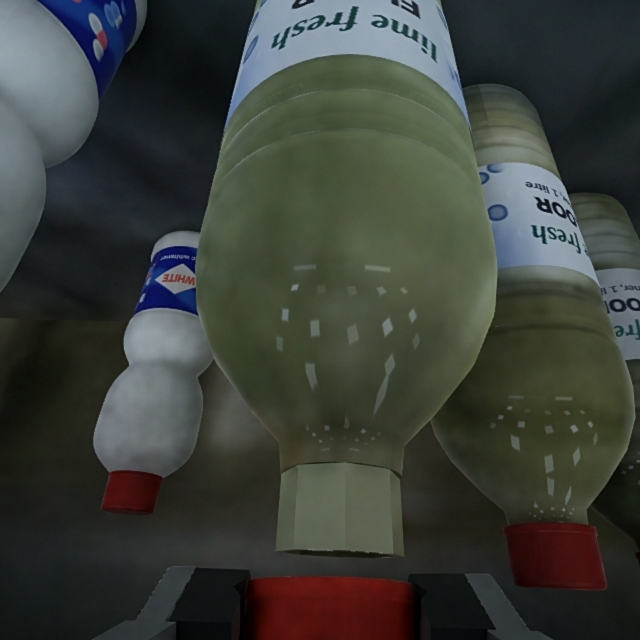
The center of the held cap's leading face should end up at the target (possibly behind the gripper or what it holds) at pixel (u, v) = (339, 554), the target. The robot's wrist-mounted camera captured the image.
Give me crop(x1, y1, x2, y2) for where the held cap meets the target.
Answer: crop(190, 360, 470, 640)
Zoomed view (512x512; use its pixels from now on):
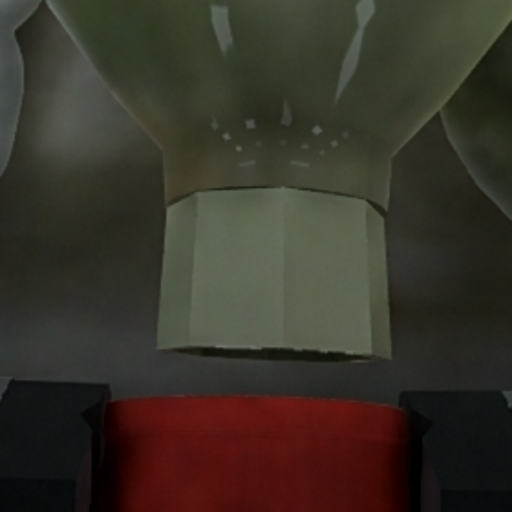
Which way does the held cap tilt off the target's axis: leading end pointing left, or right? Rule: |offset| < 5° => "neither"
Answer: neither
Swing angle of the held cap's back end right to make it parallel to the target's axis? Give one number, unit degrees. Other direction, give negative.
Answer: -1
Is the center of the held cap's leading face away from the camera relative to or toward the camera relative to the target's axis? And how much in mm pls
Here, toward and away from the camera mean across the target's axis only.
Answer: Unclear from this view: probably between 14.0 mm toward and 0.0 mm. I'd look again from closer, or from another side.
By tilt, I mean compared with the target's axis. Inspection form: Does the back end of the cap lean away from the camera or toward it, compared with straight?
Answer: The back end leans 4° toward the camera.
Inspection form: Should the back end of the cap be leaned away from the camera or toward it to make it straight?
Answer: The back end should be leaned 4° away from the camera.
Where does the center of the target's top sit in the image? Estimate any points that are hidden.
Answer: (272, 355)
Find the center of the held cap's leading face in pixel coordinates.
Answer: (254, 409)
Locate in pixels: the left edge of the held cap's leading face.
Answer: (104, 406)
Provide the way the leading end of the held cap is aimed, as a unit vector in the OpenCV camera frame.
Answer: [0.02, -0.82, 0.58]
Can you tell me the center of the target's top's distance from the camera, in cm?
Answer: 9.8 cm
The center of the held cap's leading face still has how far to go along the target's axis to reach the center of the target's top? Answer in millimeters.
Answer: 5.0 mm
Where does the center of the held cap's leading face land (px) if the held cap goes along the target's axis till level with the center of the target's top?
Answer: (255, 353)
